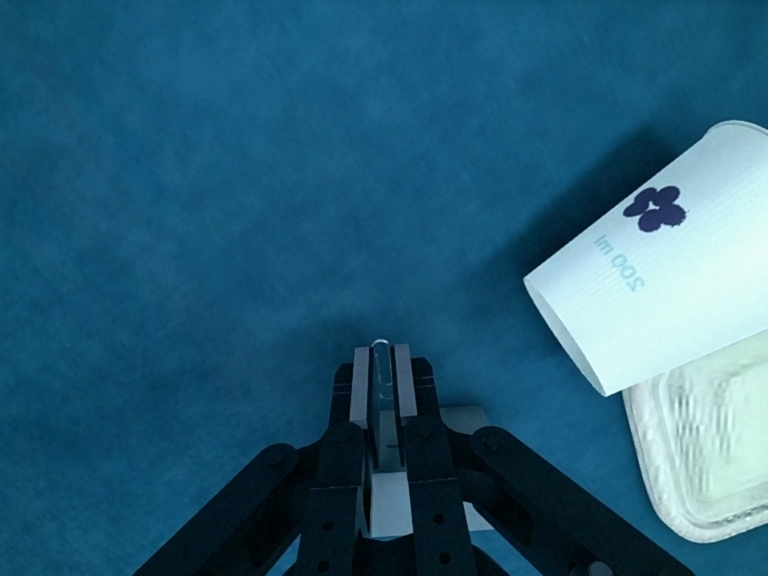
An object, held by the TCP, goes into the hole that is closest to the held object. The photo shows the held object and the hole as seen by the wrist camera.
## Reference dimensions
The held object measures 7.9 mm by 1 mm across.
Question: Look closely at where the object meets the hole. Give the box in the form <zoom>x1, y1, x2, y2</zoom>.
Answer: <zoom>310, 310, 460, 460</zoom>
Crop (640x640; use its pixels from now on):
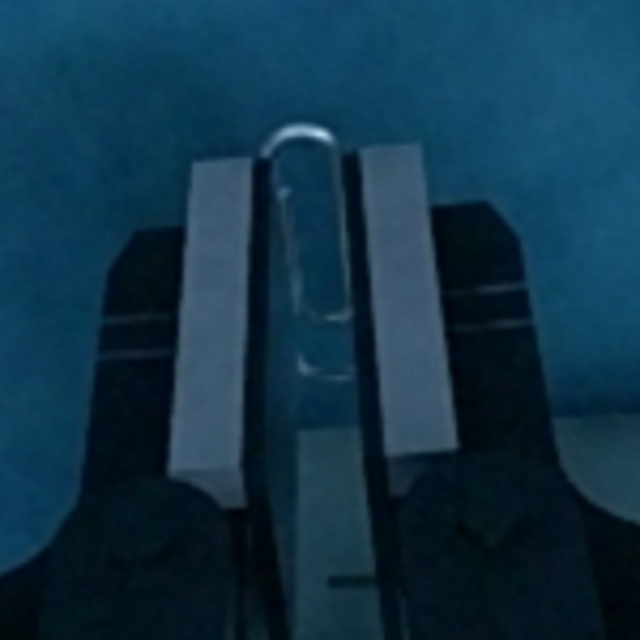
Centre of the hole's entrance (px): (374, 580)
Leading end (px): (335, 379)
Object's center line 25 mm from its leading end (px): (307, 158)
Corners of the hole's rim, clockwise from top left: (326, 576), (420, 571), (423, 583), (327, 589)
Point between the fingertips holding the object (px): (319, 291)
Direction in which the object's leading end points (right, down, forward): [0.10, 0.85, 0.51]
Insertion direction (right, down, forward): [0.01, 0.95, 0.30]
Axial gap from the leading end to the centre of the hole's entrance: 21.2 mm
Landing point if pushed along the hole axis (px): (337, 581)
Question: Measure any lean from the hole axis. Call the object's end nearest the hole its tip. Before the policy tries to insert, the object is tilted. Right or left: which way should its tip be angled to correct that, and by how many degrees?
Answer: Left, 5 degrees
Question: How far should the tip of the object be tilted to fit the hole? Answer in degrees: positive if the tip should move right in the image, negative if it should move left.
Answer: -5°
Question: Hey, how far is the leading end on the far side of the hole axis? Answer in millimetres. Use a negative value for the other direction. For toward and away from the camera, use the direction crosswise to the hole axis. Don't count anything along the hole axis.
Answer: -0.3
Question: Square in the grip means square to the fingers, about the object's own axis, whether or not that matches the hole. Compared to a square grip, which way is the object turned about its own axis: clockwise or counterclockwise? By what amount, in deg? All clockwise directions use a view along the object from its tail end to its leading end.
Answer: 0 deg
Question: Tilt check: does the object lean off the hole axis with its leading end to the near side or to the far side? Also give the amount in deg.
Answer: Far side, 13 deg
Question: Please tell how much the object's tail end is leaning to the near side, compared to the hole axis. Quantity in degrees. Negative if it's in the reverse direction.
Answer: 13
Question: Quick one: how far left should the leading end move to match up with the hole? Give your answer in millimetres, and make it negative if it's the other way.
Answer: -3.4
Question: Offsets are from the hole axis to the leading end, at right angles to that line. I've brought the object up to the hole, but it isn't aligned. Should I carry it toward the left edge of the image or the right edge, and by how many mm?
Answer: The right edge, 3.4 mm
